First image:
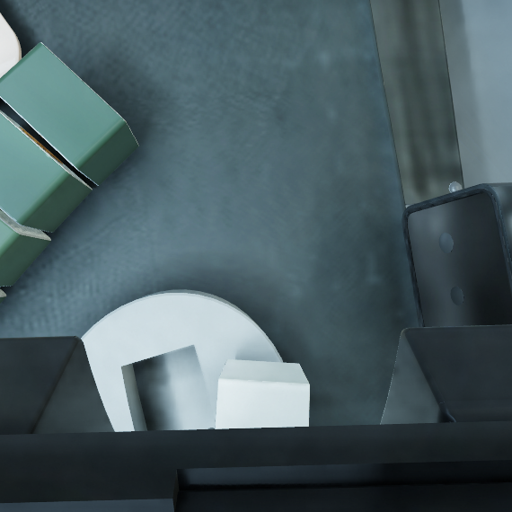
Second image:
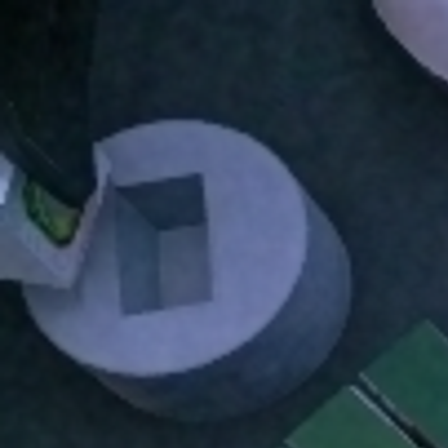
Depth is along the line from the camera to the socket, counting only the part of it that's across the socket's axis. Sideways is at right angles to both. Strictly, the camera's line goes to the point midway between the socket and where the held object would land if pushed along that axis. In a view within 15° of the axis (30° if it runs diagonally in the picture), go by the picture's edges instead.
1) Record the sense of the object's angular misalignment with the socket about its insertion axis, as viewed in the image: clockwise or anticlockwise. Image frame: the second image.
clockwise

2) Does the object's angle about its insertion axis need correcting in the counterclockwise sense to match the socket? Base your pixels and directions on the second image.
Yes.

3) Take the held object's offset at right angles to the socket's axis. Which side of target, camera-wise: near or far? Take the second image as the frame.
Far.

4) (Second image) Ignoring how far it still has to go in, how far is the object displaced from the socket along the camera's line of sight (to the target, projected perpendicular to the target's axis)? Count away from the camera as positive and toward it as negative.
+20 mm

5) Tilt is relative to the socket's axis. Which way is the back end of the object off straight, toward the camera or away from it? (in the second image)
Toward the camera, by 5.3°.
